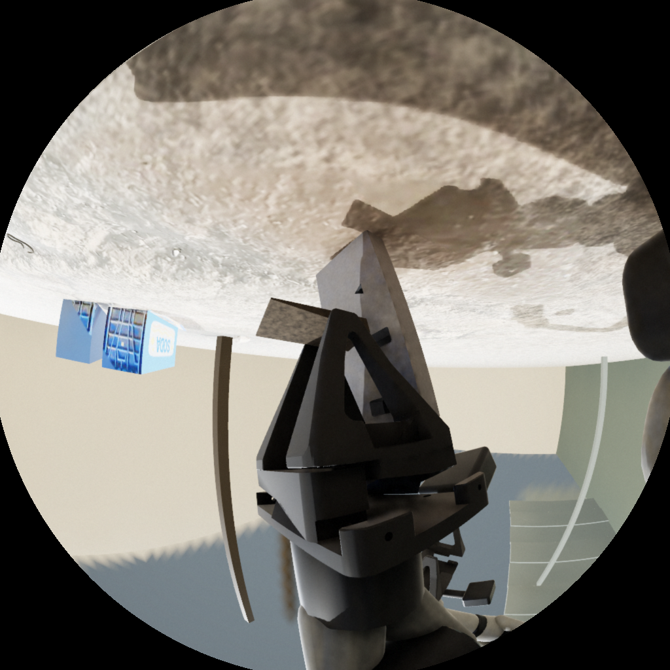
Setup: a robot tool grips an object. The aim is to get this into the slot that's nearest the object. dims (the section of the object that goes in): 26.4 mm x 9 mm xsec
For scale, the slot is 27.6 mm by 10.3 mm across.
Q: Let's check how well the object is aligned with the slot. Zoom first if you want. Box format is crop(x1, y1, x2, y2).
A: crop(230, 210, 450, 430)
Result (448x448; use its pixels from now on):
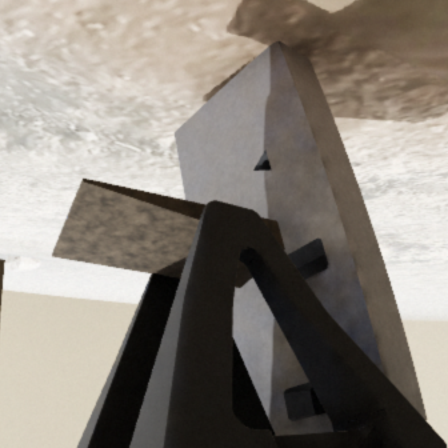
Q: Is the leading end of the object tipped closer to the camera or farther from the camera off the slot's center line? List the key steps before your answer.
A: If it were straight, the object would be seen about 44° from end-on
It's seen about 58° from end-on
Its tail end leans 58 - 44 = 14° farther from the camera, so its leading end points closer to the camera
=> closer
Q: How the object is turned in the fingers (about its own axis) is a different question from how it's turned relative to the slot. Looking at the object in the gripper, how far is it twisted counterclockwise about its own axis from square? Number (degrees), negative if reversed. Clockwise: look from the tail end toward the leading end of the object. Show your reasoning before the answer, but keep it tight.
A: Across its leading end, its midline runs from (256, 243) to (261, 269)
Square in the fingers, that would run from (256, 243) to (261, 269)
So it's rolled about 0°
=> 0
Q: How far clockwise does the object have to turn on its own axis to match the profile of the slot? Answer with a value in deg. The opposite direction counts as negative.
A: +4
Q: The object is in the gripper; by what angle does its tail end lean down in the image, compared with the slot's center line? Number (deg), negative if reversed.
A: 0
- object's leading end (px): (259, 256)
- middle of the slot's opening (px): (291, 269)
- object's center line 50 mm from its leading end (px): (90, 225)
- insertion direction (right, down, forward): [0.75, 0.13, 0.64]
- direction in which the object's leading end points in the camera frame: [0.88, 0.15, 0.46]
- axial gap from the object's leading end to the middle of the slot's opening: 14.5 mm
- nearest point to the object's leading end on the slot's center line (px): (259, 264)
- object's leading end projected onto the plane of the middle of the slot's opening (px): (291, 262)
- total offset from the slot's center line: 2.4 mm
